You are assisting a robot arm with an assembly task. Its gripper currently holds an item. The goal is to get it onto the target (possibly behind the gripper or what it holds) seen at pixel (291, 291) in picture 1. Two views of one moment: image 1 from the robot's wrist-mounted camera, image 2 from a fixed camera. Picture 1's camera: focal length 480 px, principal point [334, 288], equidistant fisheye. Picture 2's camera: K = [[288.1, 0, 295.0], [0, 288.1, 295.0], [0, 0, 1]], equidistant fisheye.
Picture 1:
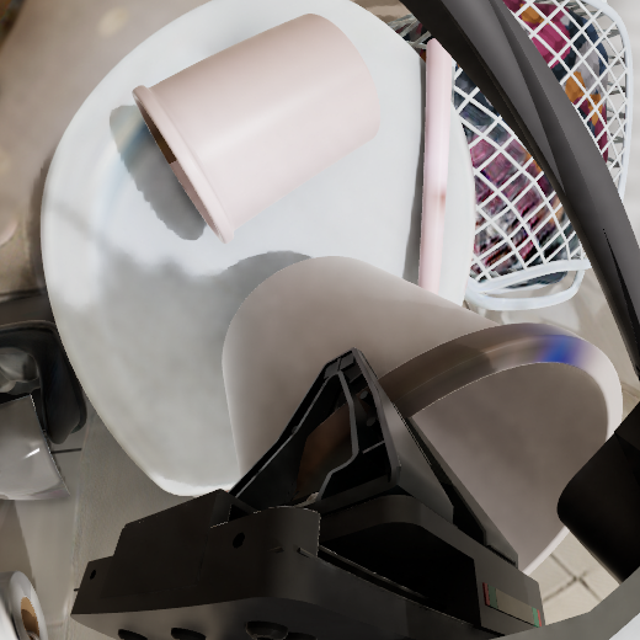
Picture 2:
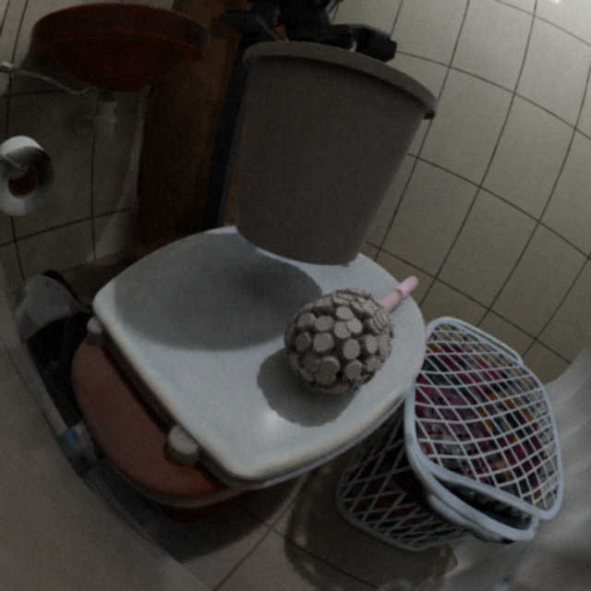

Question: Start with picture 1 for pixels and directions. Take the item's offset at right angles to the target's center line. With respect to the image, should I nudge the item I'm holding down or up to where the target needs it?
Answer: up
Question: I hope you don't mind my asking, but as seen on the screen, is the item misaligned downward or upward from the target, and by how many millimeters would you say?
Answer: Downward, 20.1 mm
